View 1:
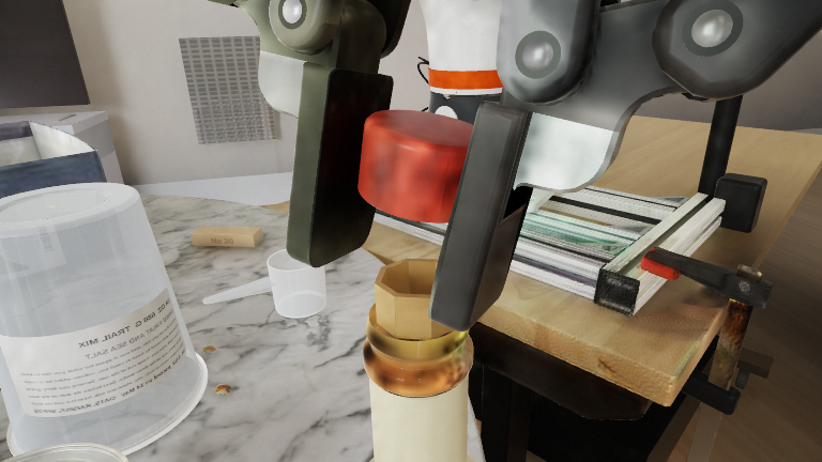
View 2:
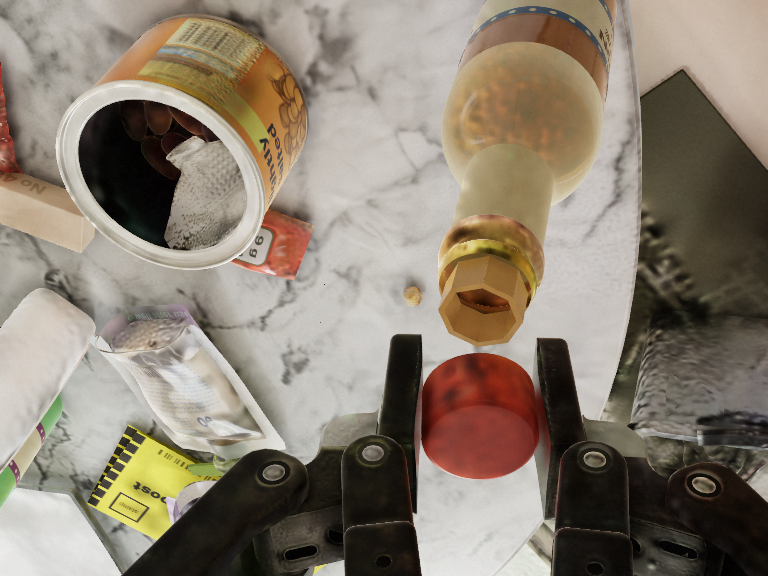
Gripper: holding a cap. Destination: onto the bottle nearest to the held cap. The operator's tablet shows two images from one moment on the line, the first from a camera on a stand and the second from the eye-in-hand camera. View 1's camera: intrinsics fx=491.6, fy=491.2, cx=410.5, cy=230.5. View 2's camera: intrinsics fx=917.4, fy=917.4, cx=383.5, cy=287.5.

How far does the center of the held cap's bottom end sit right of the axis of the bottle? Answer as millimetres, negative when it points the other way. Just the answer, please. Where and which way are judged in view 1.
1

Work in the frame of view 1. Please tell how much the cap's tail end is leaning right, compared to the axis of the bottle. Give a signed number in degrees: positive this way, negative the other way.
11

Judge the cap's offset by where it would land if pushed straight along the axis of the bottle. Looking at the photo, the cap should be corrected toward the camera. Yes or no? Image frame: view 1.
No

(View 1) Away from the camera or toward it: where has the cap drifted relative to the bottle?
Toward it
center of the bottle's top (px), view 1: [418, 276]
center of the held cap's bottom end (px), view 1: [419, 195]
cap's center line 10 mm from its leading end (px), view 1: [428, 146]
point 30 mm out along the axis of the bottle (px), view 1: [415, 143]
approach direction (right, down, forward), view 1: [0.03, 0.92, 0.38]
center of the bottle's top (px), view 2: [480, 315]
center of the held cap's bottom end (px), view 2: [478, 394]
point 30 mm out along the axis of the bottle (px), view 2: [457, 410]
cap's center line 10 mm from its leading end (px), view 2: [480, 428]
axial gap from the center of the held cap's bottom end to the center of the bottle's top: 21 mm
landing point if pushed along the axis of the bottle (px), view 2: [491, 330]
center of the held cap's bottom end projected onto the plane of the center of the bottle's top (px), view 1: [420, 287]

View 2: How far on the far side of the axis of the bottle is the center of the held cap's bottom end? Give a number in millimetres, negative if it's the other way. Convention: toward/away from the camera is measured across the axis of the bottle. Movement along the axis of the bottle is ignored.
4
